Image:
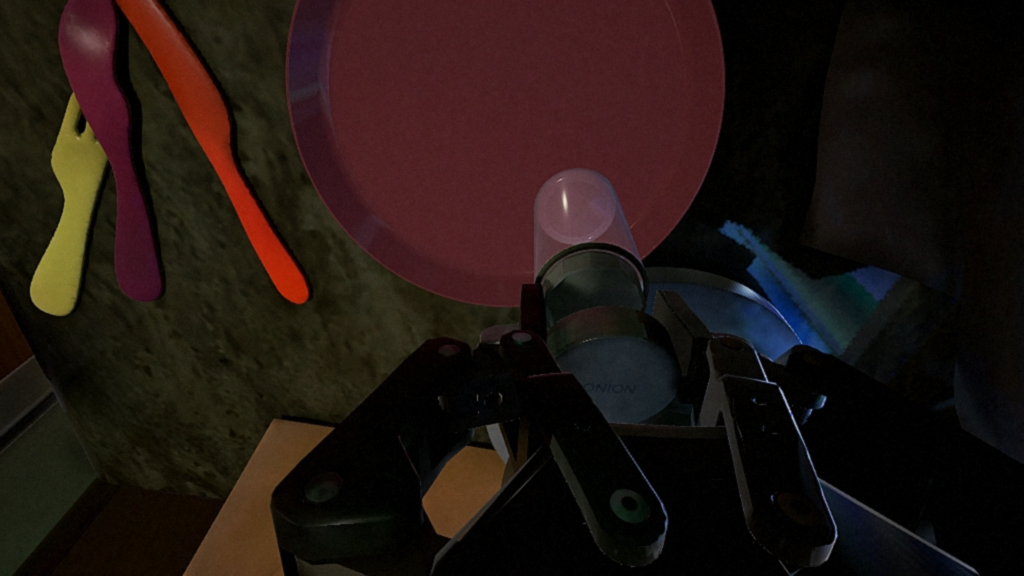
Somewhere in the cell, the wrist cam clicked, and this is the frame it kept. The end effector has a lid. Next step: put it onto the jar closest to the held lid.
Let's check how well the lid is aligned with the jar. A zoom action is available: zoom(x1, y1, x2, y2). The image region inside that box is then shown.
zoom(530, 200, 790, 460)
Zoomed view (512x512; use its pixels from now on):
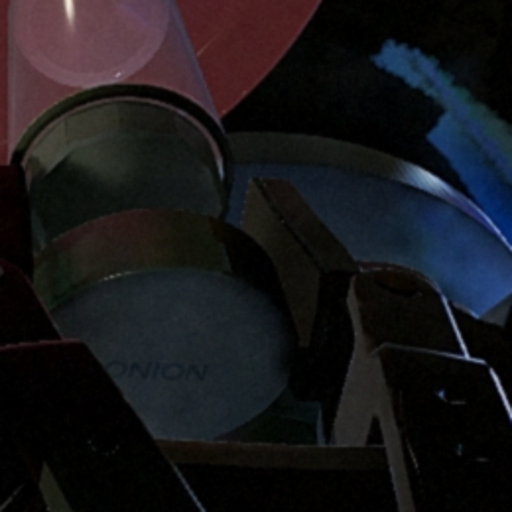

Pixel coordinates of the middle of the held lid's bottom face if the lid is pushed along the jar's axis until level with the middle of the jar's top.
(127, 222)

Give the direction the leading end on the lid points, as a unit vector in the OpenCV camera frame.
[0.01, -0.63, 0.78]

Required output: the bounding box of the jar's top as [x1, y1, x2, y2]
[22, 128, 228, 293]

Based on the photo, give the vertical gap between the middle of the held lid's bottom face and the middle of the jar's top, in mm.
23.1 mm

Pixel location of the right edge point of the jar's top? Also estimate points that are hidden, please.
(228, 197)

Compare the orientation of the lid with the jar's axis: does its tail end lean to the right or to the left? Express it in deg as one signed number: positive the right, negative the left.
0

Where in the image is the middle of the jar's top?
(124, 215)

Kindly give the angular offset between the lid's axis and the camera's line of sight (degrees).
48°

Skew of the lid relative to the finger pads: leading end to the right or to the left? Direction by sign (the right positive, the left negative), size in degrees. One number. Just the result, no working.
0

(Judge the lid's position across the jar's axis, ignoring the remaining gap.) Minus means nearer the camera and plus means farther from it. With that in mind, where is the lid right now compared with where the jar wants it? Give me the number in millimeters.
+1.8 mm

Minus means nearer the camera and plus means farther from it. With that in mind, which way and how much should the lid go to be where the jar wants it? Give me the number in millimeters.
-1.8 mm

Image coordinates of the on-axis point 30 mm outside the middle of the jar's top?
(144, 329)

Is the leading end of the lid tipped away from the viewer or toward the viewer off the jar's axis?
toward

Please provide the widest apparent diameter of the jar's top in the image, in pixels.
205 px

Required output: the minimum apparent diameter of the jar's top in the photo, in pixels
162 px

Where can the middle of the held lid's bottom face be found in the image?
(143, 307)
